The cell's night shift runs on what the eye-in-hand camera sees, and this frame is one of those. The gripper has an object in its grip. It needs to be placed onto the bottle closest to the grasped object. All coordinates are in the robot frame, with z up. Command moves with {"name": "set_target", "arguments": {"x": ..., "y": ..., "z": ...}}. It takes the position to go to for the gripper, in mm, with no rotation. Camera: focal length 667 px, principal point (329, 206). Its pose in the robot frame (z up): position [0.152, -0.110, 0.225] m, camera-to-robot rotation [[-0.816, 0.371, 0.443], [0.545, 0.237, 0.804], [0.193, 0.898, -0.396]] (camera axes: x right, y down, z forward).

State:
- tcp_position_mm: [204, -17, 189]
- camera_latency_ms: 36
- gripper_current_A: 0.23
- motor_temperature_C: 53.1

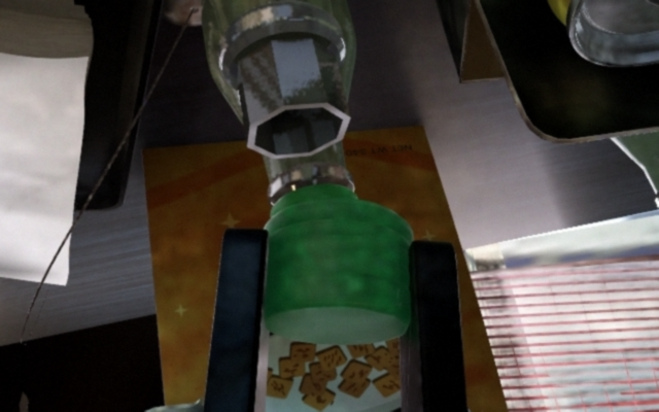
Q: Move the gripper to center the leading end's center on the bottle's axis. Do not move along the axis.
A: {"name": "set_target", "arguments": {"x": 208, "y": -17, "z": 189}}
